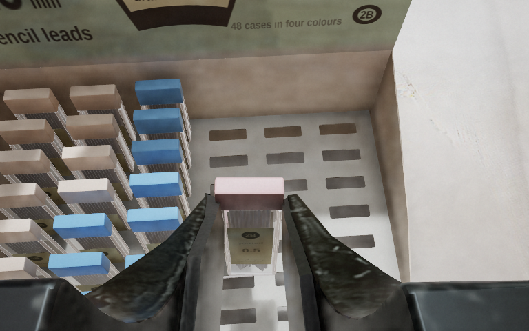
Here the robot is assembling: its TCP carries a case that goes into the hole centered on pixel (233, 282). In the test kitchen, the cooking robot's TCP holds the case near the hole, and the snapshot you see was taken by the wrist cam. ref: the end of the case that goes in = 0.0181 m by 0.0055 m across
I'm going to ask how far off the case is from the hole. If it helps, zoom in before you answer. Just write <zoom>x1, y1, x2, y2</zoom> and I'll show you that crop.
<zoom>150, 150, 310, 310</zoom>
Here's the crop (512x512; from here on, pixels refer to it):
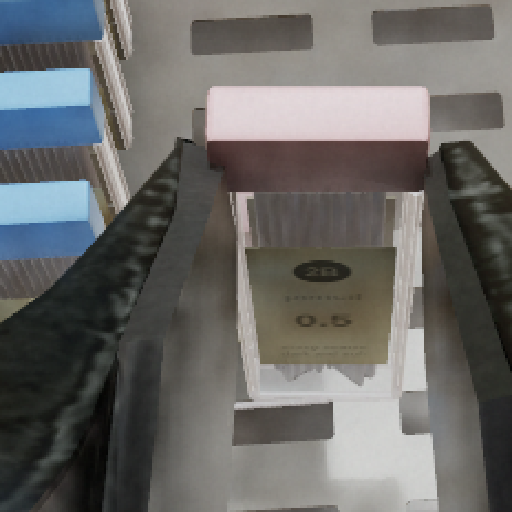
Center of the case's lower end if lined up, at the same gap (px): (257, 381)
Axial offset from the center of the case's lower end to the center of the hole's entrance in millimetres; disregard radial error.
Unclear when looking along the axis: probably 6 to 30 mm. A side view would settle it.
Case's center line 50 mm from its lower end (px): (320, 220)
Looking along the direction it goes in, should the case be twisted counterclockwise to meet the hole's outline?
Yes.
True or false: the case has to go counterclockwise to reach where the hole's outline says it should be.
True.
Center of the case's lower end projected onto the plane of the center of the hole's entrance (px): (328, 419)
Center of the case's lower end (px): (325, 379)
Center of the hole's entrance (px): (265, 421)
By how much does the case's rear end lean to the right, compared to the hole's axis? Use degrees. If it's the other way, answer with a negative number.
1
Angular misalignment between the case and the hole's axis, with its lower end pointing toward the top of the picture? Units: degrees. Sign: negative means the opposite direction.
-1
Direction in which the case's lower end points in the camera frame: [-0.01, 0.47, 0.88]
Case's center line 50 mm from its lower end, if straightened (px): (315, 230)
